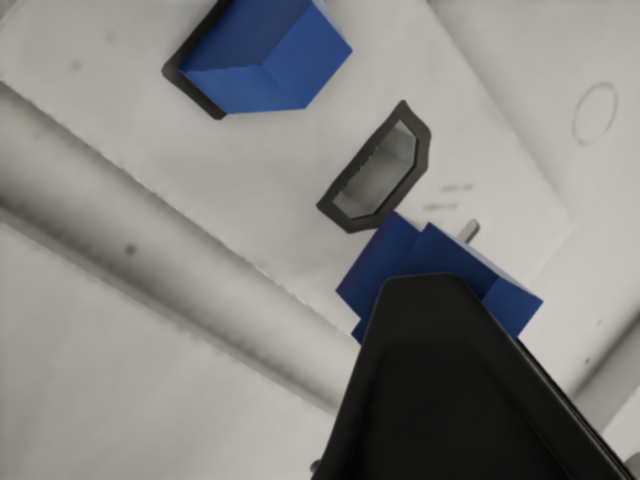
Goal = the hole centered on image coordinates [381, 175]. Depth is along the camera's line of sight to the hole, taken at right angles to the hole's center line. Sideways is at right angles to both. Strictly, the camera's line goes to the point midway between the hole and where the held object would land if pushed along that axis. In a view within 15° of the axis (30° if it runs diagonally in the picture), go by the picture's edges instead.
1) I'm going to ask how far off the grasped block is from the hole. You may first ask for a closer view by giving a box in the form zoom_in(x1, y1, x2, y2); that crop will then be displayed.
zoom_in(140, 40, 530, 430)
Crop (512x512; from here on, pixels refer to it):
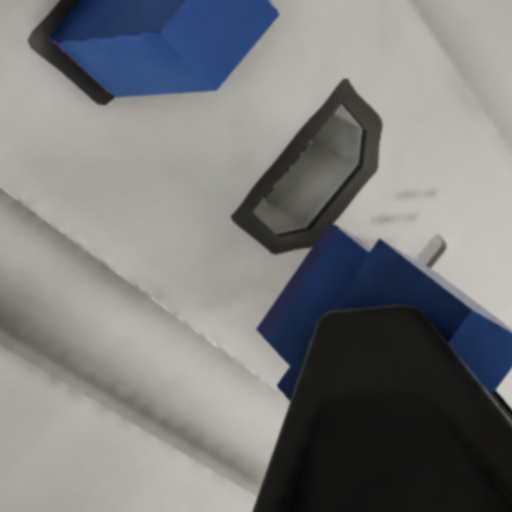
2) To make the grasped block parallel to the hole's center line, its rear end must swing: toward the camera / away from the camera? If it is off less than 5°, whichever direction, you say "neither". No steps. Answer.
neither
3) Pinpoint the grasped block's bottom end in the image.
(312, 286)
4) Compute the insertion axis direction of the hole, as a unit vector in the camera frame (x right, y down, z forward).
[-0.52, -0.40, 0.76]
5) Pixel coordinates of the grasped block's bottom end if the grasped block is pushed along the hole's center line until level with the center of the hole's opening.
(275, 258)
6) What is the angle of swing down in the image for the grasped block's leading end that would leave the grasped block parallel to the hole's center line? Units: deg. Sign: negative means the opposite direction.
+4
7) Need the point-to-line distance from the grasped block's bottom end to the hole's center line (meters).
0.0122 m
